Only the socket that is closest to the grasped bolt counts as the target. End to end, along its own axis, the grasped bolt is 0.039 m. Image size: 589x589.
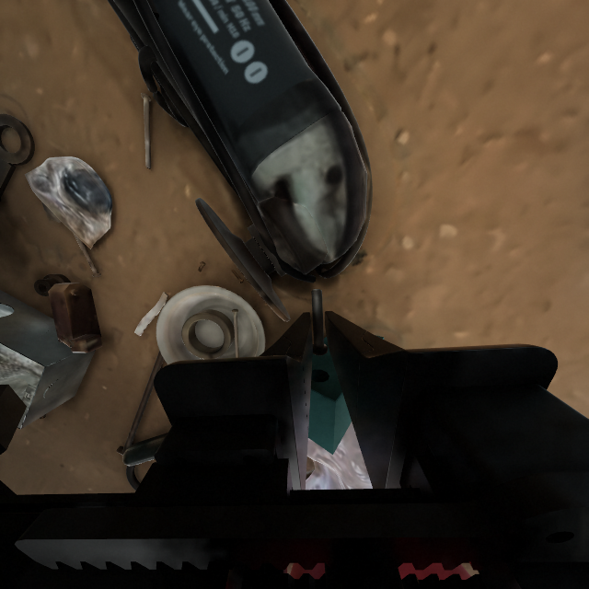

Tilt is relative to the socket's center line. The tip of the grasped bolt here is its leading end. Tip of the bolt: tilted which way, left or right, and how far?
4° to the right
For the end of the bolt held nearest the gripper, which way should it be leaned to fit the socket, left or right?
right
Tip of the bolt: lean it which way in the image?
Left
